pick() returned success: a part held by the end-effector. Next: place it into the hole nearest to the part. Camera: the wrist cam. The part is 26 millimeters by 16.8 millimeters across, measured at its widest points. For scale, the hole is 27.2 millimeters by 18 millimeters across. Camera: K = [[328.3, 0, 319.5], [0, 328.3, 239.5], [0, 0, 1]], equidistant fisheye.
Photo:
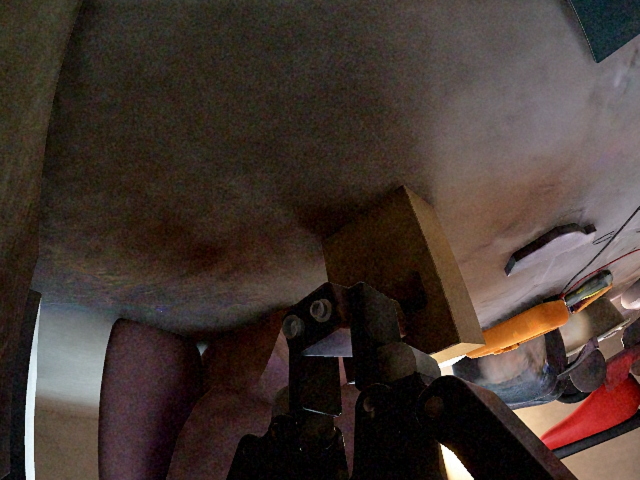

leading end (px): (380, 329)
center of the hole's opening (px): (397, 299)
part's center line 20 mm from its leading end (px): (353, 325)
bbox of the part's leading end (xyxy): [352, 297, 412, 358]
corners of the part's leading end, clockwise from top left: (352, 326), (397, 297), (412, 331), (364, 358)
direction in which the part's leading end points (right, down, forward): [0.67, 0.28, 0.69]
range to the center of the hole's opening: 14.5 cm
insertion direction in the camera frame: [0.71, 0.29, 0.64]
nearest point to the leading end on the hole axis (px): (394, 298)
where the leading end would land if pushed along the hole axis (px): (383, 329)

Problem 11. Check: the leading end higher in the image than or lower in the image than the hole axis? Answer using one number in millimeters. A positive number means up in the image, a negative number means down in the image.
-14.3

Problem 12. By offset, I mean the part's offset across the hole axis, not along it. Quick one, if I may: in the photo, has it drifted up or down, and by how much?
Down, 14.3 mm

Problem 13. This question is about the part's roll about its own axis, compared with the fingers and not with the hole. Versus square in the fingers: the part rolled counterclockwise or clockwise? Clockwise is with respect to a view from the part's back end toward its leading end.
counterclockwise

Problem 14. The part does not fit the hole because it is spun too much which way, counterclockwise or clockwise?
counterclockwise

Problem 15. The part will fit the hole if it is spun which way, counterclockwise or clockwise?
clockwise

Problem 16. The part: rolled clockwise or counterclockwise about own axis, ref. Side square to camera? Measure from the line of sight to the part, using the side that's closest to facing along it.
counterclockwise

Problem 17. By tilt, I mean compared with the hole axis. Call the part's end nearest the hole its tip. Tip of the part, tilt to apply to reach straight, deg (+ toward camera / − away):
3.8°

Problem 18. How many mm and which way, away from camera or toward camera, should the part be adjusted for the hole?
3.5 mm toward the camera.

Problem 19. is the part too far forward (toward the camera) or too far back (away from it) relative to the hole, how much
too far back, 3.5 mm
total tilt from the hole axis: 3.9°
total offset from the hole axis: 14.7 mm
